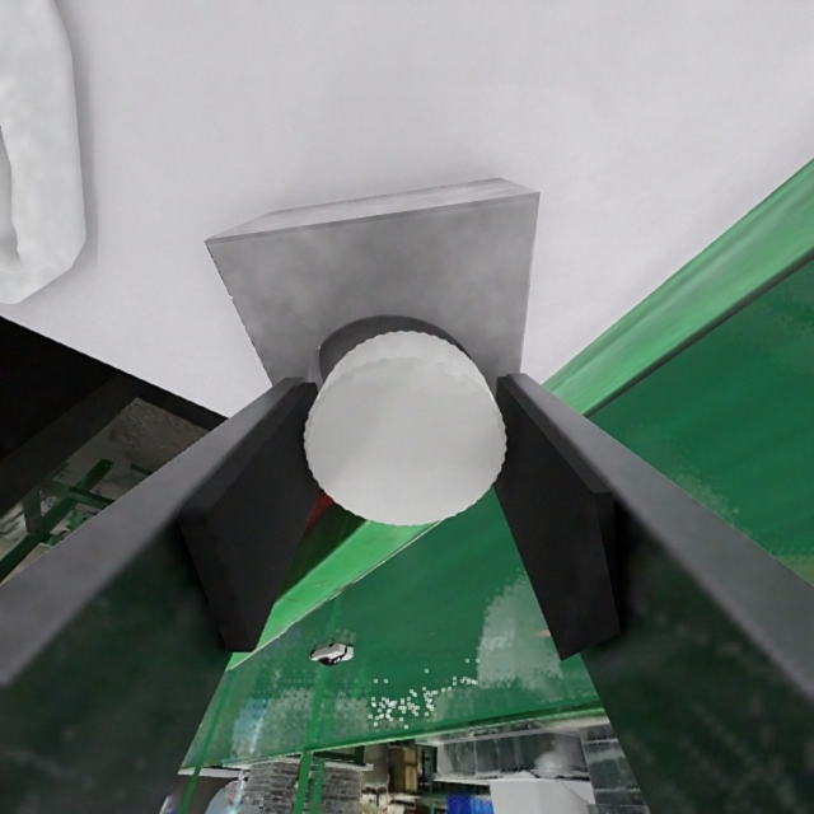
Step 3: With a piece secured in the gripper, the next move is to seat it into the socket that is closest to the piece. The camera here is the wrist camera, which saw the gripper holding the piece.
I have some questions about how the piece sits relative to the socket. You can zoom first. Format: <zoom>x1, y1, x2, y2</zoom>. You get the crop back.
<zoom>210, 180, 600, 570</zoom>
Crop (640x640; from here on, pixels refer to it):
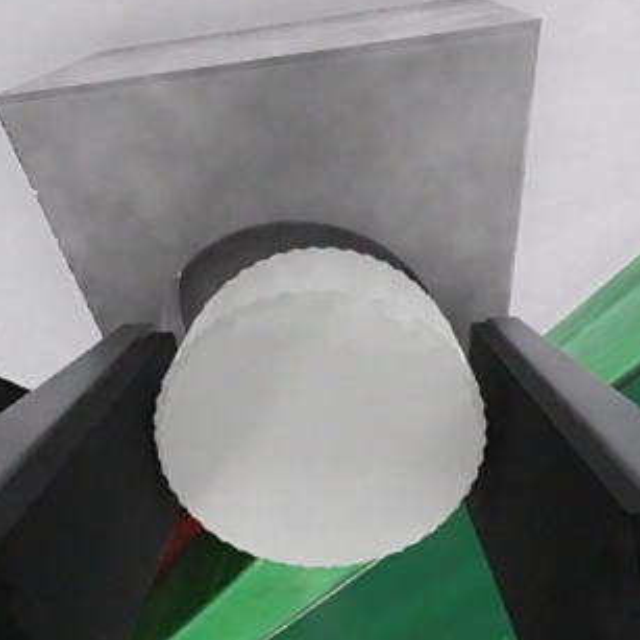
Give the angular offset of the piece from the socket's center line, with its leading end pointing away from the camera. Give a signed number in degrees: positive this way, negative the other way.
11.7
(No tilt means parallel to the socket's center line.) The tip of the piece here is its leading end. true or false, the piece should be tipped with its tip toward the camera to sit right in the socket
true
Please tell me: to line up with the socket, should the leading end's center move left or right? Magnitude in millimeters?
3.5 mm left
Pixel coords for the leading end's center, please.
[321, 377]
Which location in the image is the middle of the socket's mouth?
[300, 354]
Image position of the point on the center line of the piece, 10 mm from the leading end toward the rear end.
[320, 414]
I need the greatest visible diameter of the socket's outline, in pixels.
281
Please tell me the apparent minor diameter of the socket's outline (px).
227
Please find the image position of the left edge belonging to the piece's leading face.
[189, 366]
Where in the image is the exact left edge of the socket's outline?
[161, 341]
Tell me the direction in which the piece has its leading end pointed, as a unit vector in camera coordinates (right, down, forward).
[0.01, -0.46, 0.89]
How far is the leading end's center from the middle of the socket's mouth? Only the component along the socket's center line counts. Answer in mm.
5.4 mm
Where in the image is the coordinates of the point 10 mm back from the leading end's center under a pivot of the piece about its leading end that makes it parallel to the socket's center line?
[318, 426]
